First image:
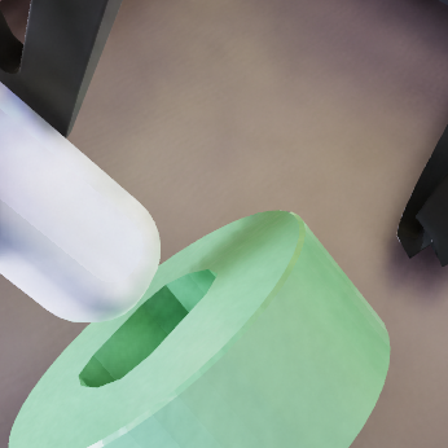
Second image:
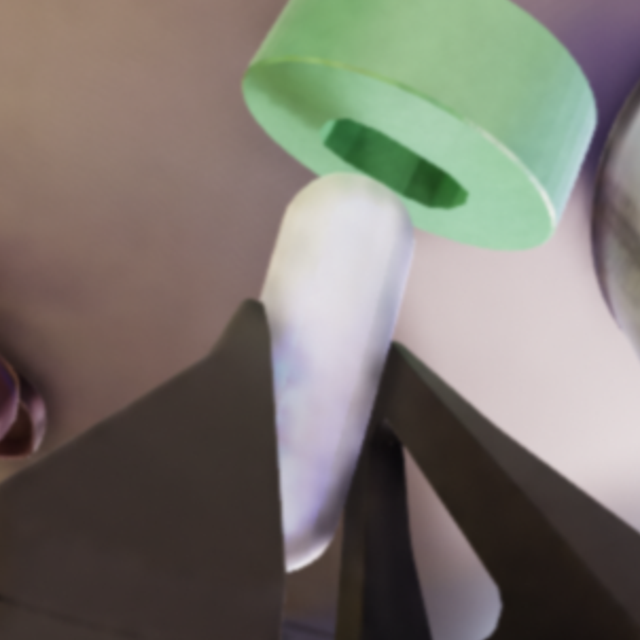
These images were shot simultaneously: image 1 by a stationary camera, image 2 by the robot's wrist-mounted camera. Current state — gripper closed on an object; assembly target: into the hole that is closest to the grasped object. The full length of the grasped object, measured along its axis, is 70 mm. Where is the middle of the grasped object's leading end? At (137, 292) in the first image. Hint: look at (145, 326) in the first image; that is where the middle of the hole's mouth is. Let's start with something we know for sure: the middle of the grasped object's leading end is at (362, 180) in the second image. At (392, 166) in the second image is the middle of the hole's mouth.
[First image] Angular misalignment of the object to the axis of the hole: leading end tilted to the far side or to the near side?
Far side
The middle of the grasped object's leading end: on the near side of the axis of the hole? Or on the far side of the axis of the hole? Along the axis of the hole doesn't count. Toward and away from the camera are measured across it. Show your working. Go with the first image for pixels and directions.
The first image: leading end at (137, 292), hole at (145, 326)
The second image: leading end at (362, 180), hole at (392, 166)
Let g be the gap along the axis, d the offset away from the first image's camera, and s the offset to the right in the first image
s ≈ 2.7 mm
In the first image it looks 5.2 mm out along the axis: 0.96 g + 0.27 d = 5.2
In the second image it looks -3.6 mm across the axis (right is positive): -0.55 d - 0.83 s = -3.6
Solving: g = 4.7 mm, d = 2.5 mm
=> Far side
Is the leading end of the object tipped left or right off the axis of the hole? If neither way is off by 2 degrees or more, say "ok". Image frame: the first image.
Right
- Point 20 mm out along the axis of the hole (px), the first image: (69, 235)
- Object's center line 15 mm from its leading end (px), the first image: (71, 237)
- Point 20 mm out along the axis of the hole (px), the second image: (341, 264)
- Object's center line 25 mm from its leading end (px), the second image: (326, 316)
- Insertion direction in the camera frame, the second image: [0.47, -0.88, 0.07]
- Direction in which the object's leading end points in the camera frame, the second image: [0.27, -0.96, 0.10]
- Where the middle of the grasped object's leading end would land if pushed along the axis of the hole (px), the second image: (374, 158)
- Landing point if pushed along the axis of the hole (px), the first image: (155, 313)
